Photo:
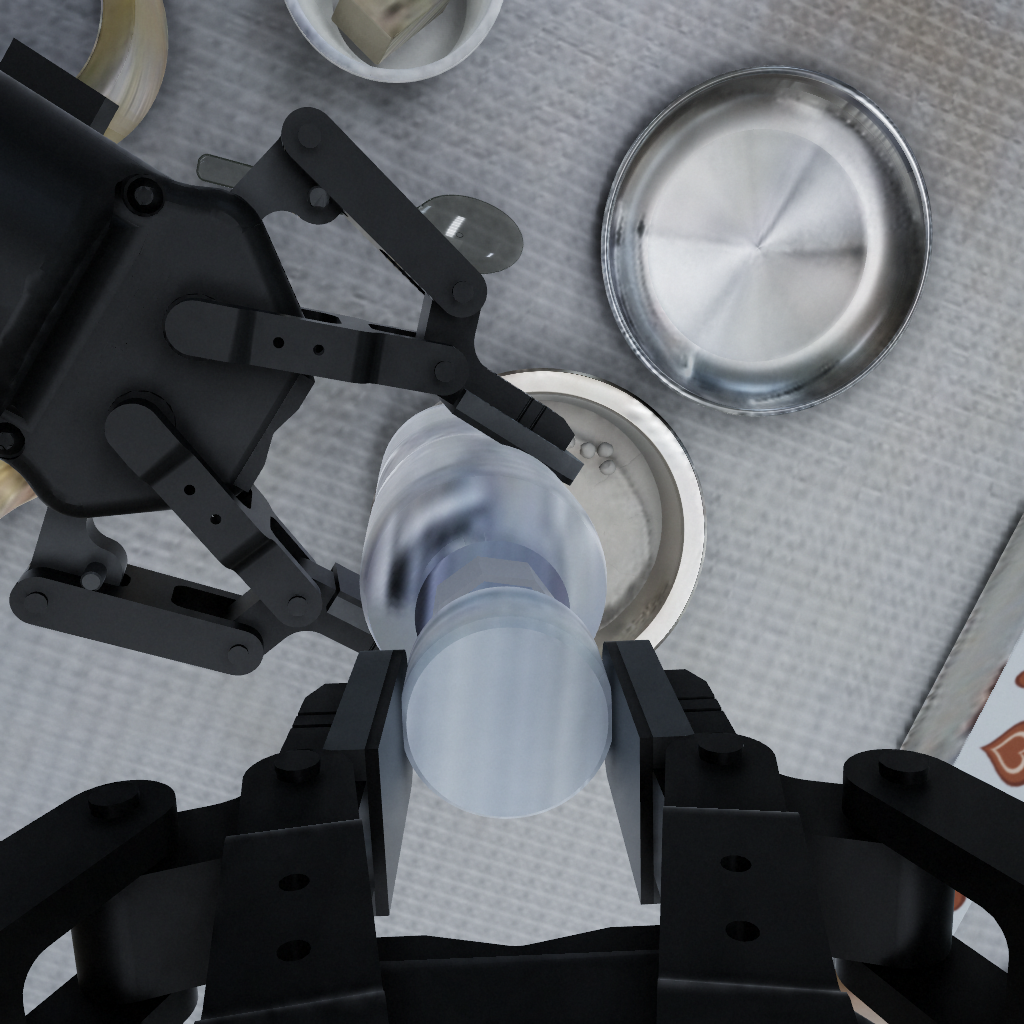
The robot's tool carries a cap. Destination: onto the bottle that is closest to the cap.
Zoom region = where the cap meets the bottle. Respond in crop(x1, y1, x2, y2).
crop(310, 500, 720, 910)
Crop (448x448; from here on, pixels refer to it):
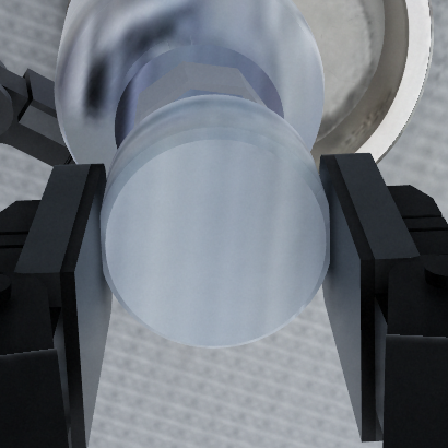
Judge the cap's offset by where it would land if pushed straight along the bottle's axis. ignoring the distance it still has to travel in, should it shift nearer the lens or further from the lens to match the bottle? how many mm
further from the lens, 3 mm
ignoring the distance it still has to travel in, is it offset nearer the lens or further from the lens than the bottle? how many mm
nearer the lens, 3 mm
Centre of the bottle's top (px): [205, 151]
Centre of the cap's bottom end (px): [213, 198]
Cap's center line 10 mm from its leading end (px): [214, 225]
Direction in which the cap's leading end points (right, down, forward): [-0.03, -0.21, 0.98]
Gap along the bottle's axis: 30 mm
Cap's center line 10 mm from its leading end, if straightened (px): [219, 224]
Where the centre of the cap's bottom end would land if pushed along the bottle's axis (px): [198, 133]
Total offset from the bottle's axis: 3 mm
